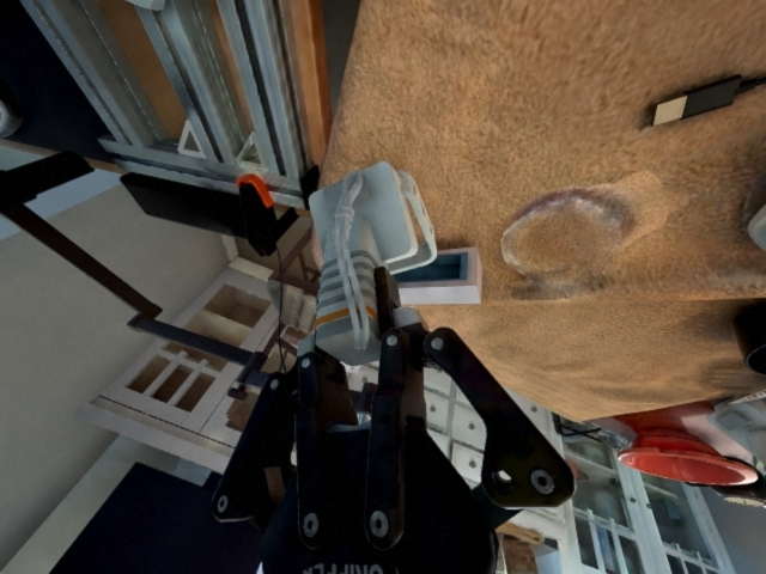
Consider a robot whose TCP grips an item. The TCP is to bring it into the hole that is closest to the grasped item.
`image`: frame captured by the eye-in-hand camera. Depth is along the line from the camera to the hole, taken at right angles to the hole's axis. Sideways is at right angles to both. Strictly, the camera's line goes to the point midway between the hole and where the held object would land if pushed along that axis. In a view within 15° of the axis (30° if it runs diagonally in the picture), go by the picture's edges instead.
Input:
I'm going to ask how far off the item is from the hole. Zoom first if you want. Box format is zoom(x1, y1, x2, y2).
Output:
zoom(270, 80, 530, 340)
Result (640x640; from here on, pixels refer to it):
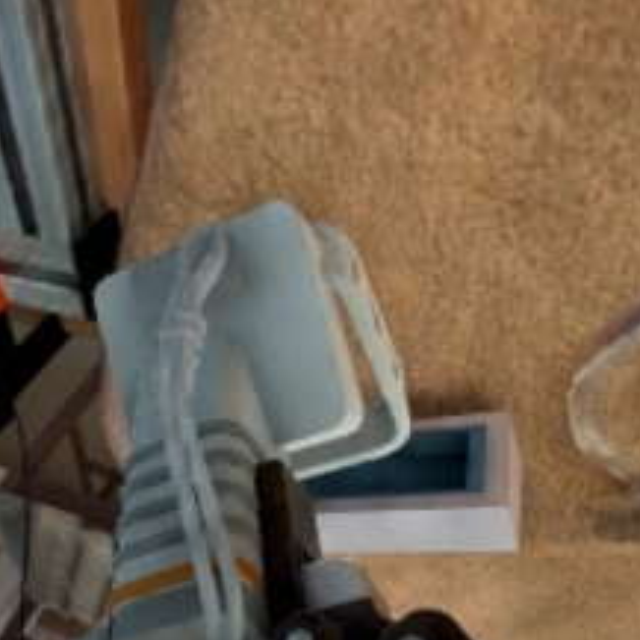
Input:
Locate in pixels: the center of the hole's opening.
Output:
(369, 465)
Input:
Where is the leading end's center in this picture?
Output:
(315, 450)
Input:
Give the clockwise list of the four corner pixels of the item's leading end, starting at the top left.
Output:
(244, 448), (392, 402), (399, 452), (241, 497)
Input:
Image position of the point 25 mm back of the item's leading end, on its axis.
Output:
(288, 404)
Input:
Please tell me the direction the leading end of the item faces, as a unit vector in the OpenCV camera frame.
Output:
[0.42, 0.56, 0.71]
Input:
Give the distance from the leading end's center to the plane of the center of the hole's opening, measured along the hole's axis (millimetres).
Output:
26.1
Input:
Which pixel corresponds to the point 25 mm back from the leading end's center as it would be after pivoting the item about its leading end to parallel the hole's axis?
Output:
(289, 410)
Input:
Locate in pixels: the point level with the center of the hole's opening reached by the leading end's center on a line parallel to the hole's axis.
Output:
(339, 485)
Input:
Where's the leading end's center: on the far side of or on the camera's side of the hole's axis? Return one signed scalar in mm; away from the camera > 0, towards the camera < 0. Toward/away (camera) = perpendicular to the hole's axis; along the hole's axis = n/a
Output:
-0.7
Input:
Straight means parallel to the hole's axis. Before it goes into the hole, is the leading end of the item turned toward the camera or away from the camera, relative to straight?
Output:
toward
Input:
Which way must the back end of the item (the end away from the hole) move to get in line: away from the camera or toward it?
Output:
Toward it
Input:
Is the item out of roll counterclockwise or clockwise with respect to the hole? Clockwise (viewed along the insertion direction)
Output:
counterclockwise
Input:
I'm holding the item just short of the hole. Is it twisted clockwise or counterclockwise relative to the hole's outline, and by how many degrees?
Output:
Counterclockwise, 13.1 degrees.
